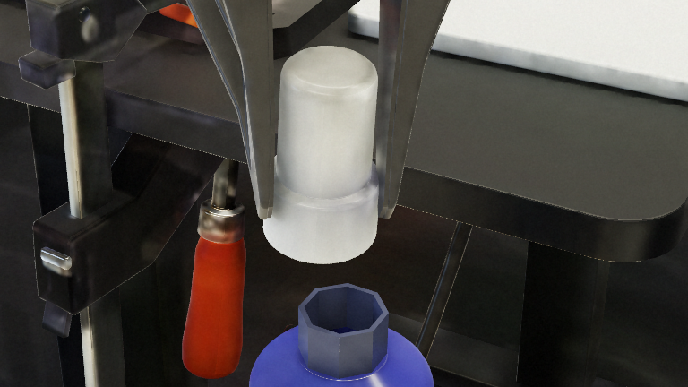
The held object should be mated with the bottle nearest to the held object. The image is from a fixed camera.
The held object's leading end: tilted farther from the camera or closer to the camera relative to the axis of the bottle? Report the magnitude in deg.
farther, 4 degrees
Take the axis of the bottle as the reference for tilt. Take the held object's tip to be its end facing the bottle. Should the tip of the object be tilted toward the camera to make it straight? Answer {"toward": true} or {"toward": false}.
{"toward": true}
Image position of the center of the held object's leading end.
(319, 229)
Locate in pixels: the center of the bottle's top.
(343, 309)
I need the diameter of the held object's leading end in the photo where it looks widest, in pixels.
113 px
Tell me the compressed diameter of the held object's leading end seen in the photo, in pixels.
70 px
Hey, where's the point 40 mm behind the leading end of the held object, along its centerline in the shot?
(326, 95)
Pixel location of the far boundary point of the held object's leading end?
(320, 195)
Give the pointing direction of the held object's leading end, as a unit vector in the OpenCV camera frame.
[-0.05, 0.81, 0.59]
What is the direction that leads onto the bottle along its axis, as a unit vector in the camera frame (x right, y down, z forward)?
[-0.02, 0.84, 0.53]
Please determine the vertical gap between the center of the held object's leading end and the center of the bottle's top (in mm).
25 mm
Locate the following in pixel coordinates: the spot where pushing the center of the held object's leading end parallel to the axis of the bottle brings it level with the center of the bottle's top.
(319, 308)
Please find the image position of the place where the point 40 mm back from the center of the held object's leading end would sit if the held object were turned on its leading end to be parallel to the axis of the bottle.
(321, 89)
